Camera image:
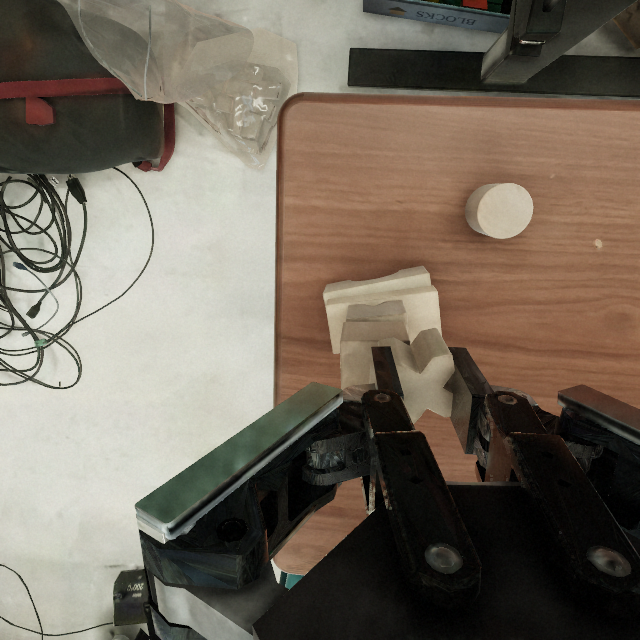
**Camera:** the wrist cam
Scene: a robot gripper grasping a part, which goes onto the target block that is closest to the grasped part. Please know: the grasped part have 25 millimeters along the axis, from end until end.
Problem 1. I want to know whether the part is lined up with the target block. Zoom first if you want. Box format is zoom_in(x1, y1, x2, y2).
zoom_in(320, 230, 560, 470)
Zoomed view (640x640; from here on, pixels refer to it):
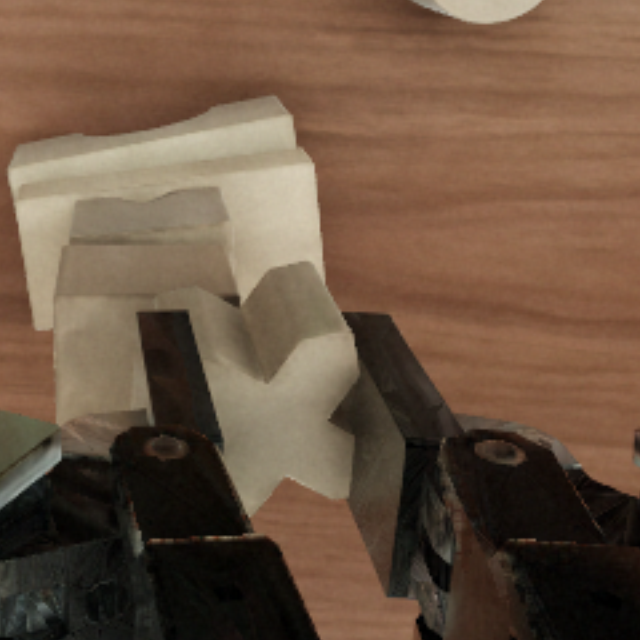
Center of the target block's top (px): [146, 382]
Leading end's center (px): [247, 348]
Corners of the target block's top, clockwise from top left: [51, 295], [242, 294], [239, 466], [56, 465]
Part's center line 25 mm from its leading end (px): [276, 430]
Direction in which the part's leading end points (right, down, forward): [0.05, -0.34, 0.94]
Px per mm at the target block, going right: 6.4
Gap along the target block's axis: 7 mm
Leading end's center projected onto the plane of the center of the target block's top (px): [243, 332]
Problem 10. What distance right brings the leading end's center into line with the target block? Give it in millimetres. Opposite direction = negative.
-16
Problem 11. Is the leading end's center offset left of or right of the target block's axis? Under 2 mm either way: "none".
Right
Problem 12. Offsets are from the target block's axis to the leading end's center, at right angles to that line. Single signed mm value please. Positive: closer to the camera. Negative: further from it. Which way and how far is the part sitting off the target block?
6
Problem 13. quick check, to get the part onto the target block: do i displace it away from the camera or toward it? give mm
away from the camera, 6 mm
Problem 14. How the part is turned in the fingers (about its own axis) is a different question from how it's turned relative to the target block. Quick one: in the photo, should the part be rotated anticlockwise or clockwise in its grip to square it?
It should be rotated clockwise in its grip.
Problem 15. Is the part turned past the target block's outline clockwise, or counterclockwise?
counterclockwise
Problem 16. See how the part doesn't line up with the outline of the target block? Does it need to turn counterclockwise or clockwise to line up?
clockwise
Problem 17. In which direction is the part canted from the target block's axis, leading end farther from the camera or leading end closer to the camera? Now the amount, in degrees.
Closer, 4.8 deg
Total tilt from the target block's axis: 5.3 deg
